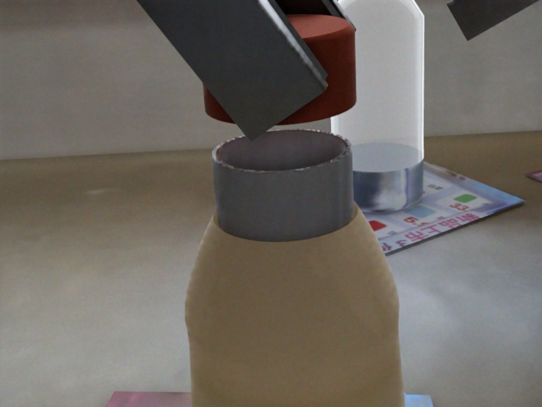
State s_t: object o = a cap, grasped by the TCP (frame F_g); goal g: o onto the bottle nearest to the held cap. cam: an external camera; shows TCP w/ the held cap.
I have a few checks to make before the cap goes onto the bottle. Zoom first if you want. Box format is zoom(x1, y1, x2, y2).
zoom(160, 0, 450, 290)
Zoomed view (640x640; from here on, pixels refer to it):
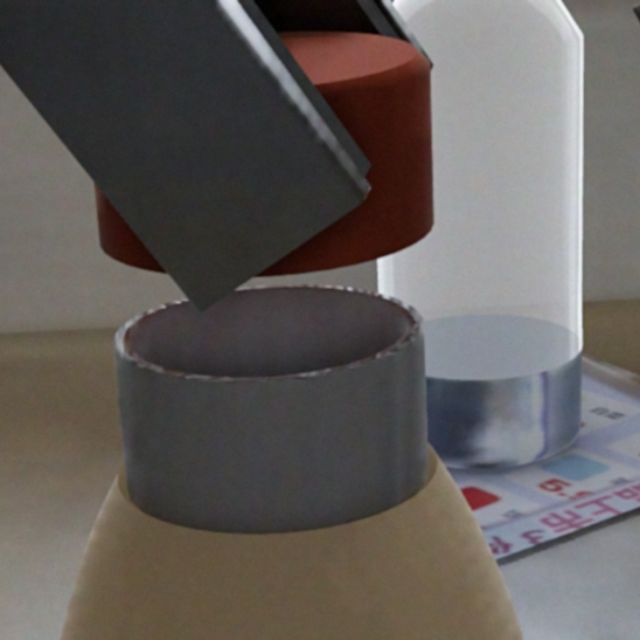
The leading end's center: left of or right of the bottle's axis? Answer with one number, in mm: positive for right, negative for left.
0.6
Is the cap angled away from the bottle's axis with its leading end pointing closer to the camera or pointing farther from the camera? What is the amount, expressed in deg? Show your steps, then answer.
Leading end at (266, 228)
10 mm back along its center line: (261, 145)
If it were straight, that would be at (260, 145)
The difference has a component of 0.1 px closer to the camera
At about 1.83 px/mm, that's 0.1 / 1.83 = 0.1 mm
Its back end leans asin(0.1 / 10) = 1° that way, so its leading end points farther from the camera
Final answer: Farther, 1 degree
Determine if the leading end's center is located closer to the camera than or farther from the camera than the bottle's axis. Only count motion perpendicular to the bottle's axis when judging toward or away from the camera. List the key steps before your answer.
Leading end at (266, 228), bottle at (267, 329)
Gap along the axis ≈ 8.8 mm
Pushed straight on, it lands at (270, 298)
Its miss has a component of 30.8 px farther from the camera
Scale that way ≈ 2.58 px/mm
Offset = 30.8 / 2.58 = 11.9 mm
Final answer: Farther
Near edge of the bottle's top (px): (270, 383)
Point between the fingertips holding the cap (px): (329, 174)
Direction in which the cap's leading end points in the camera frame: [0.06, 0.92, 0.38]
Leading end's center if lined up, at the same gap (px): (262, 255)
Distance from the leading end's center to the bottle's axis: 11.9 mm
